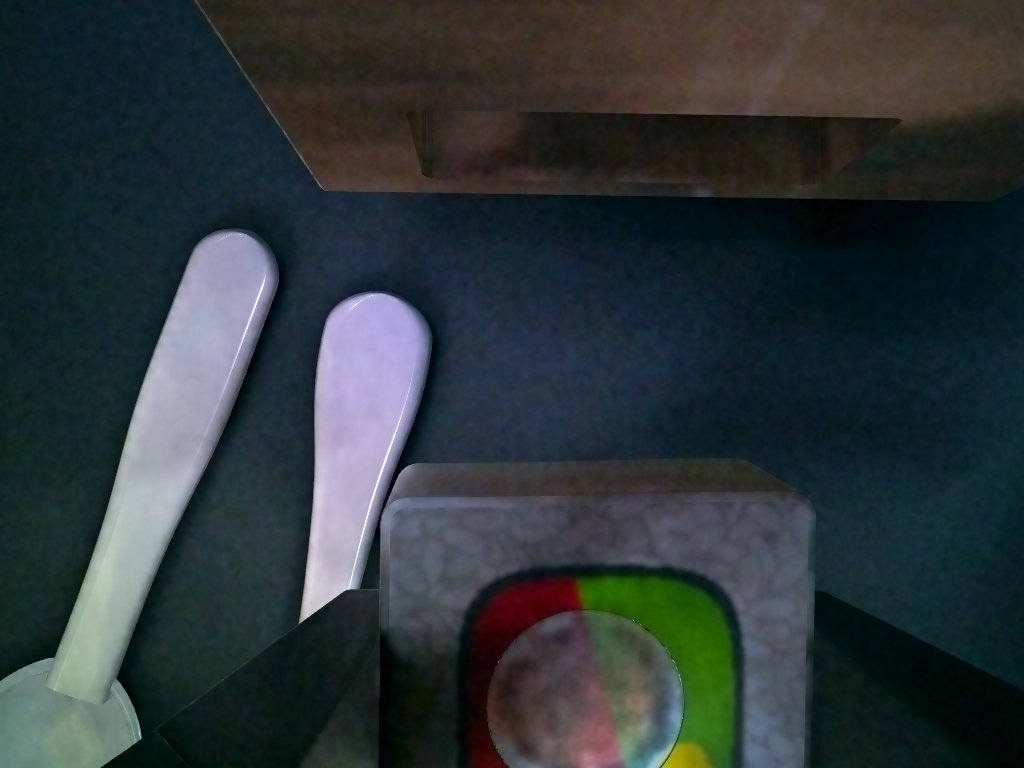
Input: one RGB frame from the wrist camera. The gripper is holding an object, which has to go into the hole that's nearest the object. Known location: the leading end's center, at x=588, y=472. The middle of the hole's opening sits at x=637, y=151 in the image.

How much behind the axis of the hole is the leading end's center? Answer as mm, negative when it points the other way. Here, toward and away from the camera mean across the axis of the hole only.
7.6
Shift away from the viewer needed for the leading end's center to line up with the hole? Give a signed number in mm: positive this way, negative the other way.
-7.6
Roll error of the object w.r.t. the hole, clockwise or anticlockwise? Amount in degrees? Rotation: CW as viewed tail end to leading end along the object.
1° clockwise
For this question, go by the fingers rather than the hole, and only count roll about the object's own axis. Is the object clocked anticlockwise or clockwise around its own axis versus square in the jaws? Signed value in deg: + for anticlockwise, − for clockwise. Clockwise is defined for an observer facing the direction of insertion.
0
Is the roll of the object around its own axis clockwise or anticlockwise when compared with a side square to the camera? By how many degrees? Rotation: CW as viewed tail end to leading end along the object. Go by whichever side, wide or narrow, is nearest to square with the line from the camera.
6° clockwise
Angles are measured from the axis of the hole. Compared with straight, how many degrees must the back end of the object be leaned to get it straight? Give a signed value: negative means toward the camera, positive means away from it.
-7°
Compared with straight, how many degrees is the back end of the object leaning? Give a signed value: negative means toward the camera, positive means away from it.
+7°
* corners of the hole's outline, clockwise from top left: x=405, y=109, x=906, y=118, x=820, y=185, x=423, y=178
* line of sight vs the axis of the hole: 76°
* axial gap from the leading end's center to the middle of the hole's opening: 28.3 mm
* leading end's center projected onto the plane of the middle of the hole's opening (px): x=591, y=172
